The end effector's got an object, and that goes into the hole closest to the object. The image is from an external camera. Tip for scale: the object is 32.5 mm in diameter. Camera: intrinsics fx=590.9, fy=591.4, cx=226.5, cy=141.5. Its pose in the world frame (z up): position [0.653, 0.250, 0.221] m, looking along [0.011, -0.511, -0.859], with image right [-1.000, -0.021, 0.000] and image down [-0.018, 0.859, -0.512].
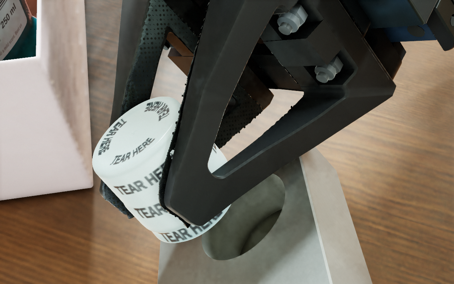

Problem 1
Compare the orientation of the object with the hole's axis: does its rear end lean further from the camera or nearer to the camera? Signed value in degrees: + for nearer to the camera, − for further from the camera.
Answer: 5
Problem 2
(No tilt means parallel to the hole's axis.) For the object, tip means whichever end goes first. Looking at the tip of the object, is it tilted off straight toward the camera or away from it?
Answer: Away
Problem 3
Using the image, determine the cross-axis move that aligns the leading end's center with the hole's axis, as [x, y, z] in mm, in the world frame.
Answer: [-5.5, -3.8, 3.3]
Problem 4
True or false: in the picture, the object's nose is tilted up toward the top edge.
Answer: False
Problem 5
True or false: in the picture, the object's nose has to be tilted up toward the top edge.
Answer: True
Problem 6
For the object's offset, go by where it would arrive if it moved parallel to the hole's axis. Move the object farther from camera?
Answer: No
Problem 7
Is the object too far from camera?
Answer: Yes
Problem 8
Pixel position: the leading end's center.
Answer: (195, 203)
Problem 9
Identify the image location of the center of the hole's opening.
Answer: (241, 214)
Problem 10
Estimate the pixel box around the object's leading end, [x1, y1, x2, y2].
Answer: [154, 164, 239, 245]
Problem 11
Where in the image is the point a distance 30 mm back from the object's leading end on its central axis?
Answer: (138, 138)
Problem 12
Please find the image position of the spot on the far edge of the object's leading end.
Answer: (176, 184)
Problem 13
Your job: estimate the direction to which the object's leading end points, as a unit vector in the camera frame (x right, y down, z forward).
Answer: [0.52, 0.67, 0.53]
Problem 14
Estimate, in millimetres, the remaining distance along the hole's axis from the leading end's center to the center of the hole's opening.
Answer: 14.4 mm
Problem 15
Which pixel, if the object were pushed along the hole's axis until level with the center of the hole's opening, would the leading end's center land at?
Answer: (224, 229)
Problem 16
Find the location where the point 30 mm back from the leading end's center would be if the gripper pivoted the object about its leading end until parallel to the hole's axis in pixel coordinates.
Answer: (128, 143)
